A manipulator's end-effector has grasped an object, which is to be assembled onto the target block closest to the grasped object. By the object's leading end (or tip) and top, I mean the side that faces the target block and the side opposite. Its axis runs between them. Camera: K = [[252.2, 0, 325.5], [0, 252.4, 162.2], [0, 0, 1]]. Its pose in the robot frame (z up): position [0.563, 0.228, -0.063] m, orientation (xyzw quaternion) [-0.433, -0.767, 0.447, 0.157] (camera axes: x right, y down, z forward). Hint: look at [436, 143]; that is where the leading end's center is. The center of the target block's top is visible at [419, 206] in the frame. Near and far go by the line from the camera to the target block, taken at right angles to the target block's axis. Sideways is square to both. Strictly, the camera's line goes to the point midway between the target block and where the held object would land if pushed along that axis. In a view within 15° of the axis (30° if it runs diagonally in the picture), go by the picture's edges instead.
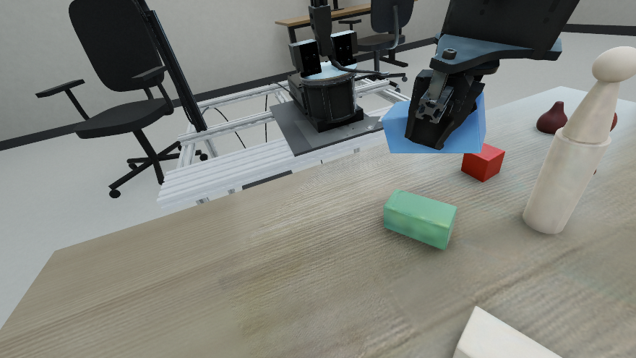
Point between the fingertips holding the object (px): [431, 132]
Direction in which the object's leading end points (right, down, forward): [0.35, 0.82, 0.46]
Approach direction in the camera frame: [0.15, 0.82, 0.55]
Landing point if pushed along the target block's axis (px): [428, 216]
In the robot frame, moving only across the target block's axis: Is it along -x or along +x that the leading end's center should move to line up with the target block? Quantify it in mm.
8.4 mm -x
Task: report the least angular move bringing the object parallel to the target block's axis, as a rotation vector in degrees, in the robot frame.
[-12, -3, 0]
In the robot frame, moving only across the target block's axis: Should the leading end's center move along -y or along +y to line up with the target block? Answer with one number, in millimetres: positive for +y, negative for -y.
-10.4
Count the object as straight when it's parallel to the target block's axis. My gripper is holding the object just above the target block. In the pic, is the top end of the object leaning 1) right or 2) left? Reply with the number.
2
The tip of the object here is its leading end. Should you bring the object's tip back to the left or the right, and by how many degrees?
The left, 13°
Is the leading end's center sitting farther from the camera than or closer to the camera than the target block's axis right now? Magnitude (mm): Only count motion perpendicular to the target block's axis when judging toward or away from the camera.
10.7 mm closer
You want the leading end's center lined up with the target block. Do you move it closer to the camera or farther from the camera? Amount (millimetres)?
10.7 mm farther
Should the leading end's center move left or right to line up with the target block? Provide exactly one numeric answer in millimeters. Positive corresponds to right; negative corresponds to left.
-7.9
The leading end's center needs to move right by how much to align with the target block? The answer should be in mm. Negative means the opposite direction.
-7.9
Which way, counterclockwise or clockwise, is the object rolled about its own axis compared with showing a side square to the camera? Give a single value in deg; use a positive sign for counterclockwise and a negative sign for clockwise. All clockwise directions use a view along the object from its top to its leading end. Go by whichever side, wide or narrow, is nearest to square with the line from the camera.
-19
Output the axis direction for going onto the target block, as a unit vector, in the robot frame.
[0.00, 0.00, -1.00]
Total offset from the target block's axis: 13.4 mm
